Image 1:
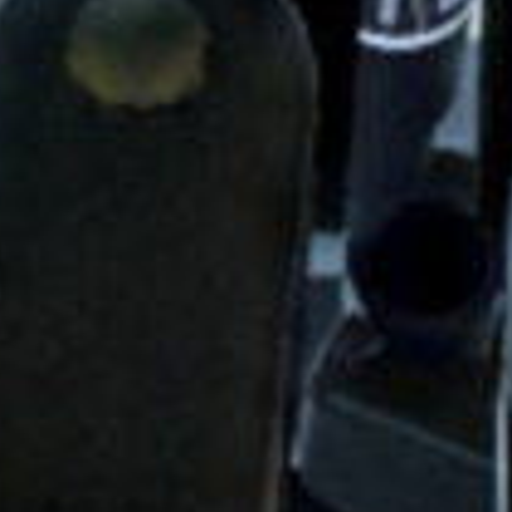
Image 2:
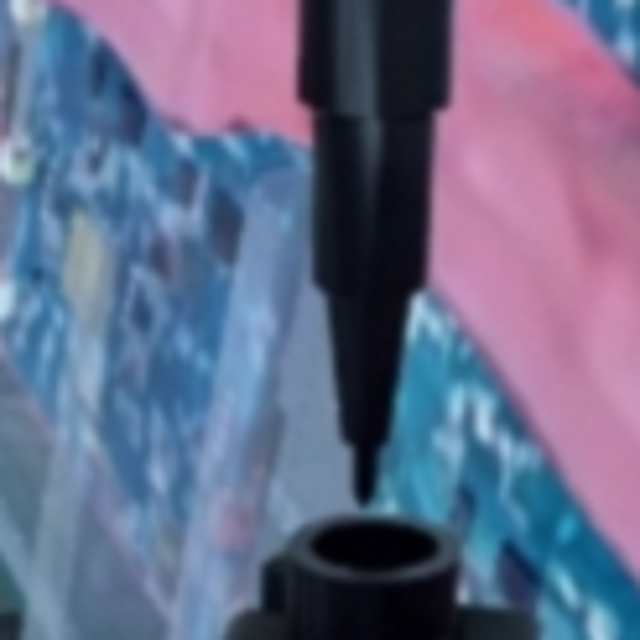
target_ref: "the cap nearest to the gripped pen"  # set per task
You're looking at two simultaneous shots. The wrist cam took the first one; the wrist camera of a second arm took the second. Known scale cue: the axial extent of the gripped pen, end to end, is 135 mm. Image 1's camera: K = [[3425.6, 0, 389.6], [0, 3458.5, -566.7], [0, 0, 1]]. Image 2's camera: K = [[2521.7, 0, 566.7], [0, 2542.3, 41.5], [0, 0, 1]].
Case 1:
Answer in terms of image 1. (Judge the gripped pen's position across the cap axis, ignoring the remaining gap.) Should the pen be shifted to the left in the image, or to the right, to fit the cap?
It should be shifted to the right.
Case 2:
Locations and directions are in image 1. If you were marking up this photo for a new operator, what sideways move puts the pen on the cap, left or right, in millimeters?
Right, 5 mm
